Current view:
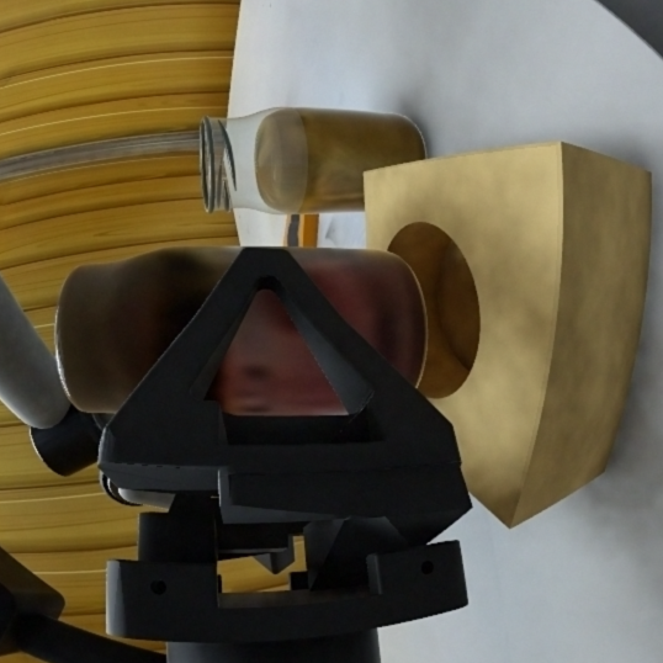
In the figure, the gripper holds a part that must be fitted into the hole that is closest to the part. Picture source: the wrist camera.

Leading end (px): (394, 331)
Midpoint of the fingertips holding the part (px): (255, 315)
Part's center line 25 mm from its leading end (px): (334, 332)
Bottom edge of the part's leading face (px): (395, 403)
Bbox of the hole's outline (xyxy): [379, 222, 479, 398]
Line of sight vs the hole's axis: 56°
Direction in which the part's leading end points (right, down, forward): [0.98, -0.02, 0.19]
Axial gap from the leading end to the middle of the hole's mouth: 5.5 mm
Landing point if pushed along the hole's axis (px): (405, 329)
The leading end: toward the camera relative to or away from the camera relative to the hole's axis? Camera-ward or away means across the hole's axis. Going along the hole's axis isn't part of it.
Away
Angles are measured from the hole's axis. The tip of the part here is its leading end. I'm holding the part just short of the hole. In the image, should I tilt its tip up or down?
Up
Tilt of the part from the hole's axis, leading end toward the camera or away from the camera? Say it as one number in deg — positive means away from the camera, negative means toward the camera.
-3
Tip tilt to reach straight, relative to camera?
3° away from the camera.
